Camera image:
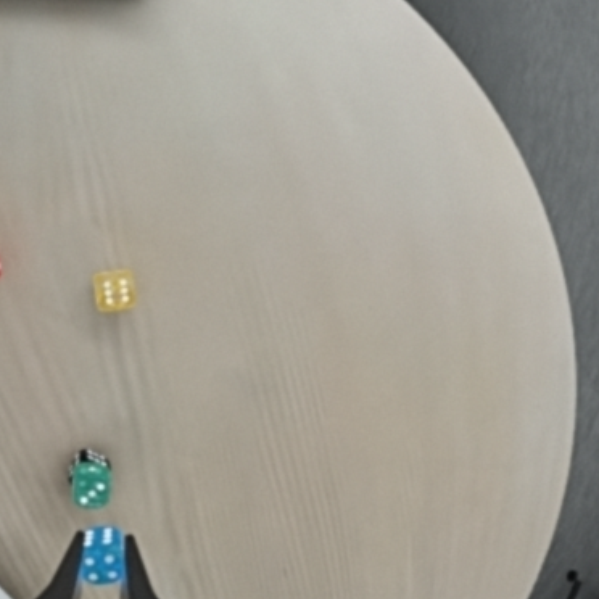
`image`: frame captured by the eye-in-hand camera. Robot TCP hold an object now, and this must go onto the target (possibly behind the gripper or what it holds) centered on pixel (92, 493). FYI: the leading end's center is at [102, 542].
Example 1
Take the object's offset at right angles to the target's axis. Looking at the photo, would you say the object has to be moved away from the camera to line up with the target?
No
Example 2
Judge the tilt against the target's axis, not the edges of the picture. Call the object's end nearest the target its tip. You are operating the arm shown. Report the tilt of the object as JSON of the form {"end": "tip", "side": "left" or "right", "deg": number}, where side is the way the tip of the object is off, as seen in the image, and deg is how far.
{"end": "tip", "side": "right", "deg": 6}
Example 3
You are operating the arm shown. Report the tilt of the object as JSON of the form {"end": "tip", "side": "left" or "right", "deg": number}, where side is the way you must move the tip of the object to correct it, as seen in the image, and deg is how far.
{"end": "tip", "side": "left", "deg": 6}
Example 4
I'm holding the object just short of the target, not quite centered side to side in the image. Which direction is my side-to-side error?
Rightward.
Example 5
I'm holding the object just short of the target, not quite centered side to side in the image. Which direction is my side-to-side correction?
Leftward.
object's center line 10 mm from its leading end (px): [101, 560]
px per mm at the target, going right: 2.6
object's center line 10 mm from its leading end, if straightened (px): [105, 560]
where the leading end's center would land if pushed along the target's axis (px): [97, 499]
